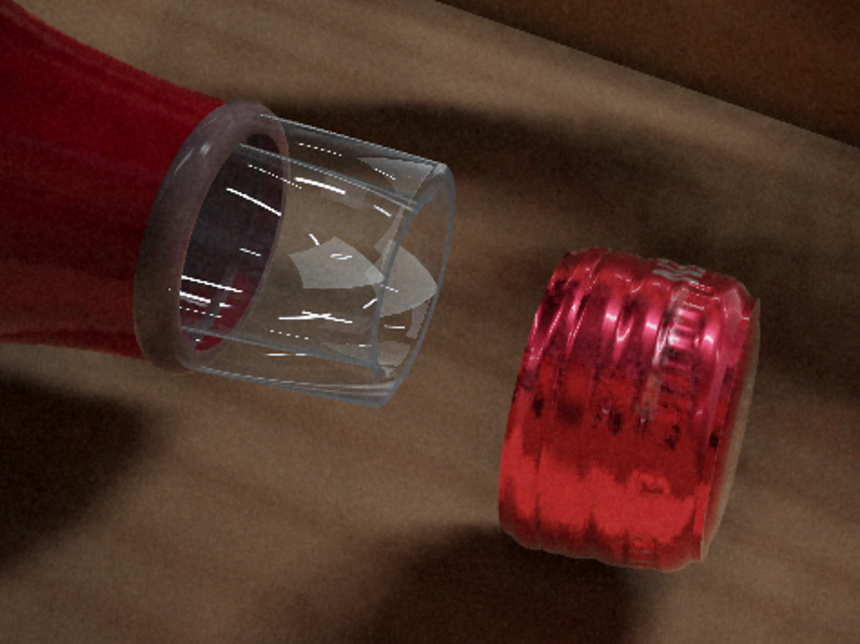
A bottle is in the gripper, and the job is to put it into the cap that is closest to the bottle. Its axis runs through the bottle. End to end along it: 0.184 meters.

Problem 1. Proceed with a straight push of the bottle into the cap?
No. Swing the bottle's back end 2° toward the bottom of the picture, pivoting on its leading end. Move the bottle 7 mm toward the bottom of the picture and 6 mm to the near side. Then slide it straight in.
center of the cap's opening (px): (543, 389)
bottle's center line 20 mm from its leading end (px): (212, 235)
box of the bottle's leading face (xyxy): [361, 163, 456, 408]
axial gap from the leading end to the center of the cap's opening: 16 mm
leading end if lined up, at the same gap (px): (375, 355)
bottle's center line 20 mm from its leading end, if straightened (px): (211, 243)
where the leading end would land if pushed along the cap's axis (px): (571, 318)
